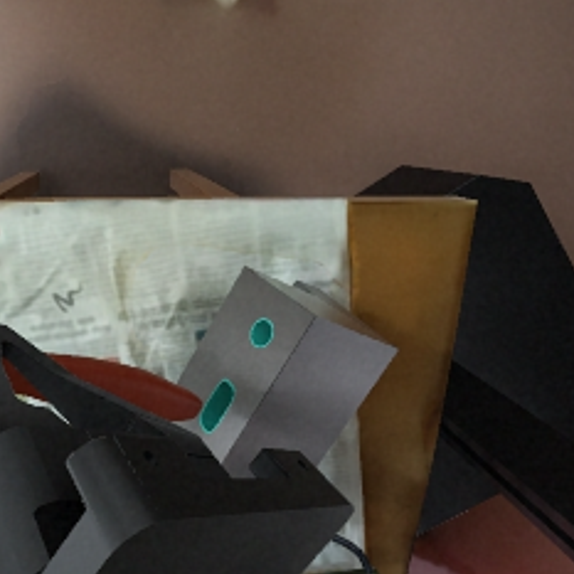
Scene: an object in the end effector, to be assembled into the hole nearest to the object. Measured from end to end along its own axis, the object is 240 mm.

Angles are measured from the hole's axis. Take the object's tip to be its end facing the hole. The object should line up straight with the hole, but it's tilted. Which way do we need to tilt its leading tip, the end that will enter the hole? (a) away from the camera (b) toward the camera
b
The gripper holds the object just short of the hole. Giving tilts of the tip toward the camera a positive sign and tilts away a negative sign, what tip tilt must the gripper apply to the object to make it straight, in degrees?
+7°
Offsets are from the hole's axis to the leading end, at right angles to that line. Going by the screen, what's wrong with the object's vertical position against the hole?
It's low
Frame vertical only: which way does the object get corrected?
Toward the top
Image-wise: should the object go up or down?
Up
